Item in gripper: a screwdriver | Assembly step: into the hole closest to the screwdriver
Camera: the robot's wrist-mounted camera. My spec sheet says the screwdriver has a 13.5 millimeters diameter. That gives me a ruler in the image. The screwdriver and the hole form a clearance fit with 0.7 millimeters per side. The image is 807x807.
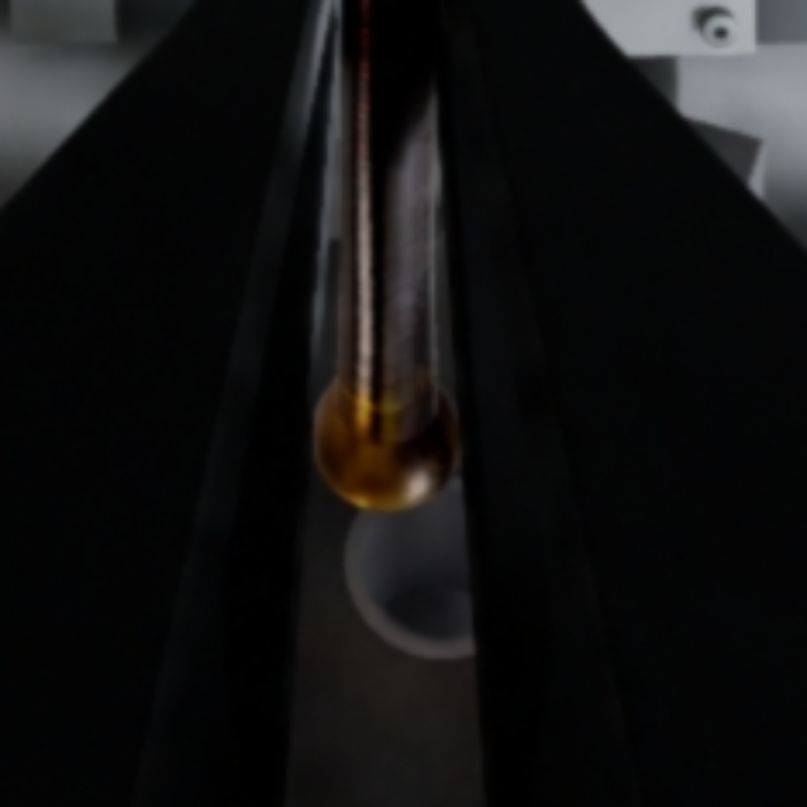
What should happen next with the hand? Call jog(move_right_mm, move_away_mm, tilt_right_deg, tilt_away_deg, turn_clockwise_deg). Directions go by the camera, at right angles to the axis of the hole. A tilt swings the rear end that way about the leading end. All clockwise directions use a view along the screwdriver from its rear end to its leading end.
jog(4.9, 4.4, 0, 0, 0)
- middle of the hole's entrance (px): (437, 559)
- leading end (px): (386, 455)
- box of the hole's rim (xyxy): [361, 488, 515, 640]
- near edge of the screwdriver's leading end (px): (384, 525)
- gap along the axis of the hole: 15.2 mm
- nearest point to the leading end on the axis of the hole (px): (438, 416)
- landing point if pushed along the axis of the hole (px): (386, 603)
